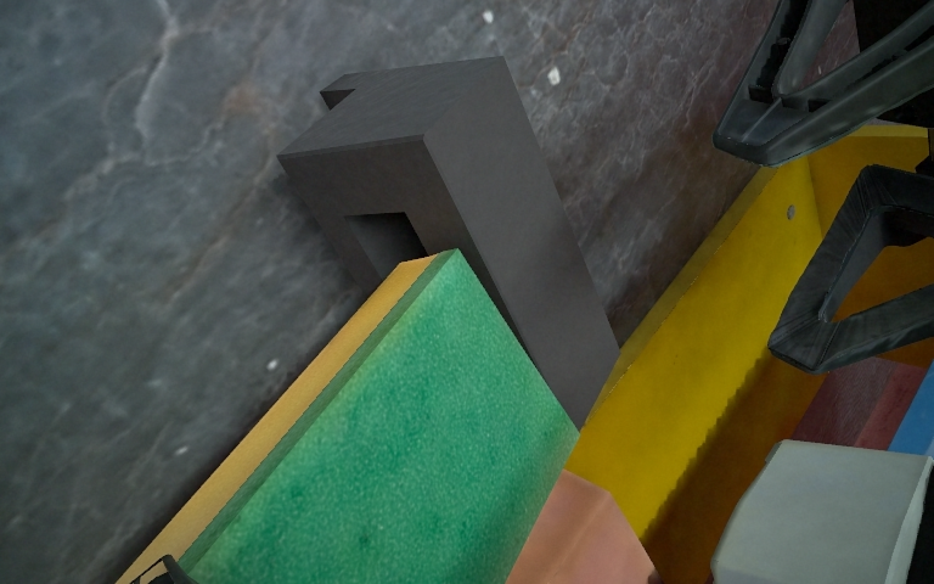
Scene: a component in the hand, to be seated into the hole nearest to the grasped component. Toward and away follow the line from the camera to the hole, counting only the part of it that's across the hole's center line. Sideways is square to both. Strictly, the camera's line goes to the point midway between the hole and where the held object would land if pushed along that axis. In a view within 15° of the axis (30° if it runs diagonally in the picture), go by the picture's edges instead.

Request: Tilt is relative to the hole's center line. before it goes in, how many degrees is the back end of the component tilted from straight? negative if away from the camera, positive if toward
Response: +2°

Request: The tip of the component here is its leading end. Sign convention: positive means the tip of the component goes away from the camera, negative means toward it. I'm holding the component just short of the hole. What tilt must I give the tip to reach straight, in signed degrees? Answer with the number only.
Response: -2

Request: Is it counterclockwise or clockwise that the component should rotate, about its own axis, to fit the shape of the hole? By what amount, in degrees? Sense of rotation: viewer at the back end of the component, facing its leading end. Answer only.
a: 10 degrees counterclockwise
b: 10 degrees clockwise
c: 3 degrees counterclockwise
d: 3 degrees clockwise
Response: b

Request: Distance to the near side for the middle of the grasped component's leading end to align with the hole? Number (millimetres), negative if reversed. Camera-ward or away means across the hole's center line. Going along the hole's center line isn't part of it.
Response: -9.8

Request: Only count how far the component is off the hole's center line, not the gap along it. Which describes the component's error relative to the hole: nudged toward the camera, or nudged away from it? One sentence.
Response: It's nudged toward the camera.

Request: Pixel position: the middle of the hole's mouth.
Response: (429, 311)

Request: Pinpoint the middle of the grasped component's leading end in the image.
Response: (494, 350)

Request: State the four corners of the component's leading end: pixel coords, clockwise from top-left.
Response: (400, 259), (458, 247), (582, 434), (522, 431)

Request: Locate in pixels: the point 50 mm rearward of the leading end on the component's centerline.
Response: (395, 499)

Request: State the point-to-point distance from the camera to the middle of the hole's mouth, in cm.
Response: 19.8 cm

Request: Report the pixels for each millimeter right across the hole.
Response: 3.4

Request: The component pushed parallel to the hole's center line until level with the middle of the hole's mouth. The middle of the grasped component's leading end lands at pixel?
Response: (500, 341)
